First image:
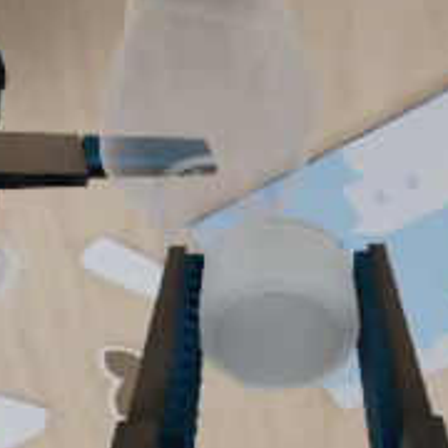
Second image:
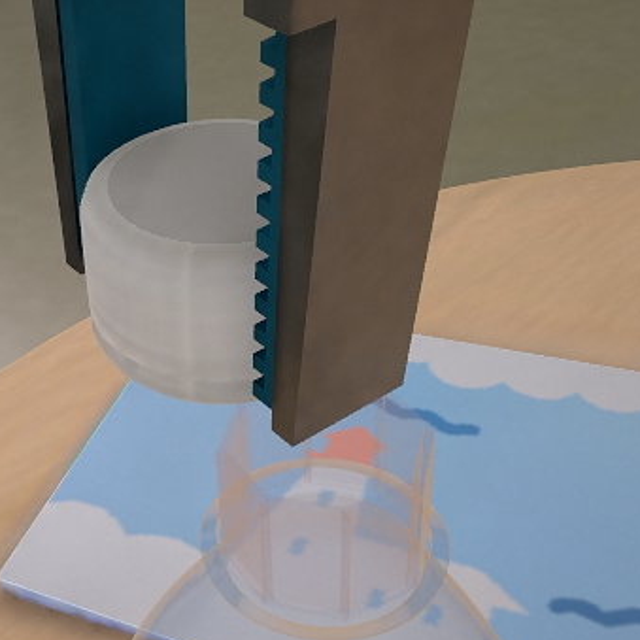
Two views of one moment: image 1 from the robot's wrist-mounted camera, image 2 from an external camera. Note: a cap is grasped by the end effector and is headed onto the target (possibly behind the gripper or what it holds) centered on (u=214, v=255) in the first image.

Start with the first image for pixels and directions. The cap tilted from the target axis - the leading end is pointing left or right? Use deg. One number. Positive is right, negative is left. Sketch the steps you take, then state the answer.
Leading end at [277, 271]
20 mm back along its center line: [277, 334]
If it were straight, that would be at [287, 336]
The difference has a component of 9.1 px left
At about 5.0 px/mm, that's 9.1 / 5.0 = 1.8 mm
Its tail end leans asin(1.8 / 20) = 5° that way, so its leading end points right
=> 5

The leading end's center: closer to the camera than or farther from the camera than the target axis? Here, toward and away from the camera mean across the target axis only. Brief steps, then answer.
The first image: leading end at [277, 271], target at [214, 255]
The second image: leading end at [223, 326], target at [325, 440]
Let g be the gap along the axis, d the offset away from the first image's camera, and s the offset to the right in the first image
s ≈ 14.0 mm
In the first image it looks 4.3 mm out along the axis: 0.63 g + 0.77 d - 0.05 s = 4.3
In the second image it looks -12.7 mm across the axis (right is positive): 0.7 d - 0.71 s = -12.7
Solving: g = 12.8 mm, d = -3.9 mm
=> closer
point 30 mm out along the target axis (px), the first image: [218, 348]
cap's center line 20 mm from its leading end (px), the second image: [220, 192]
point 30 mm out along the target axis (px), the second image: [325, 231]
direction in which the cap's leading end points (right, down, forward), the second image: [0.08, 0.76, 0.65]
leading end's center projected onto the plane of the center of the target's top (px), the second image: [227, 405]
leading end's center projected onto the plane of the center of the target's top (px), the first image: [271, 236]

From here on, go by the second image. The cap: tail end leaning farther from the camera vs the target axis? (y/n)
no

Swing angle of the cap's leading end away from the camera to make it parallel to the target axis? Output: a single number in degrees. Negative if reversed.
-5
